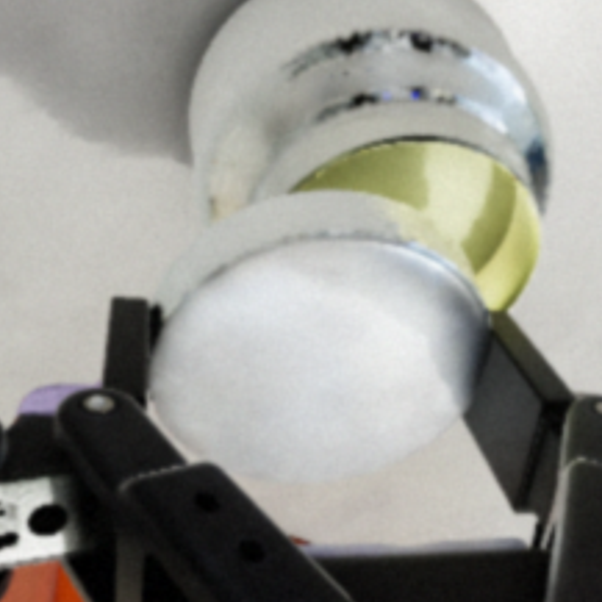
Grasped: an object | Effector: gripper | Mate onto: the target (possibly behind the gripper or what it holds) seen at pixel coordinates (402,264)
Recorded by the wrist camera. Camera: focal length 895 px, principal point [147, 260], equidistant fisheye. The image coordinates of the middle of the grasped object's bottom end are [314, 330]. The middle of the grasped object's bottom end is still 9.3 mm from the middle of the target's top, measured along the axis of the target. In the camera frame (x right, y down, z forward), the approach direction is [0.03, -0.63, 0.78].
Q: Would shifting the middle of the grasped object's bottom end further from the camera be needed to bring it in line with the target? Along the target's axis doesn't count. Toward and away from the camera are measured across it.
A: no
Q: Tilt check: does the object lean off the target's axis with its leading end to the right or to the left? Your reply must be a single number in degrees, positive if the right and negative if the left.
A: -1
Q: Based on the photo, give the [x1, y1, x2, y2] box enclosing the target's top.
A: [255, 140, 542, 368]
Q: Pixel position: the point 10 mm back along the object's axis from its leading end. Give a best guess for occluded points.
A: [321, 367]
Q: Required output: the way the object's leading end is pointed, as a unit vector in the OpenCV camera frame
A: [0.02, -0.61, 0.79]
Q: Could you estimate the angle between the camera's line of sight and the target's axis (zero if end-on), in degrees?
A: 41
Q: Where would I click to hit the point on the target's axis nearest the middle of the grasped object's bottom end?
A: [411, 296]
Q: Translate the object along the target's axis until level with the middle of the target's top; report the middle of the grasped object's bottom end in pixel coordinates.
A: [309, 297]
